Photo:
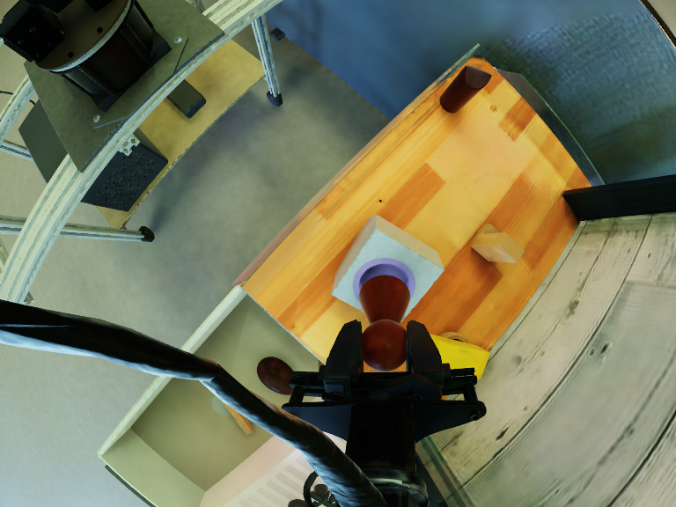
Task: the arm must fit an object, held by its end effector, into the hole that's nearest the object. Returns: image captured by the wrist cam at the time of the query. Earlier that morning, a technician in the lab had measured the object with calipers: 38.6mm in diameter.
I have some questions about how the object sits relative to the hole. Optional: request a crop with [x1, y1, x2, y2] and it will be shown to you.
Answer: [290, 200, 480, 390]
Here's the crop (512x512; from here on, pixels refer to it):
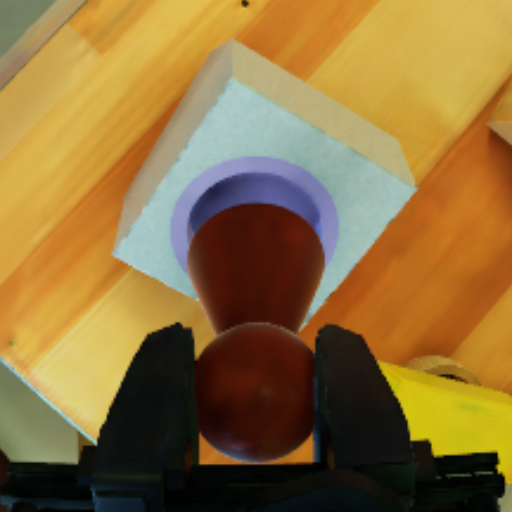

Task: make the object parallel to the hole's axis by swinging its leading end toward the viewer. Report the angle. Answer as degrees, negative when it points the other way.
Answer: 0

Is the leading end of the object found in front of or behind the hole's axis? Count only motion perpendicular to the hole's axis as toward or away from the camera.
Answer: In front

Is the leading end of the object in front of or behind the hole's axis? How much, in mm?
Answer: 4 mm in front

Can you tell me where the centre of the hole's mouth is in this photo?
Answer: (254, 233)

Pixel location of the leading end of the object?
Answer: (255, 261)

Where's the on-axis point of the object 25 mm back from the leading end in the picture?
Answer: (256, 313)

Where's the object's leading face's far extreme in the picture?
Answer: (258, 317)

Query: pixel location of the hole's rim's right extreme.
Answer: (322, 229)

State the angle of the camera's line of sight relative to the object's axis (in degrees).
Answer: 32

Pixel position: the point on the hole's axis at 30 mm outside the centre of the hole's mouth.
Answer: (256, 288)

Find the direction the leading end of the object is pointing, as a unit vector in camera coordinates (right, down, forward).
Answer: [0.12, -0.41, 0.90]

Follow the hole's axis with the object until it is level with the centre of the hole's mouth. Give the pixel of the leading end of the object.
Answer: (254, 222)
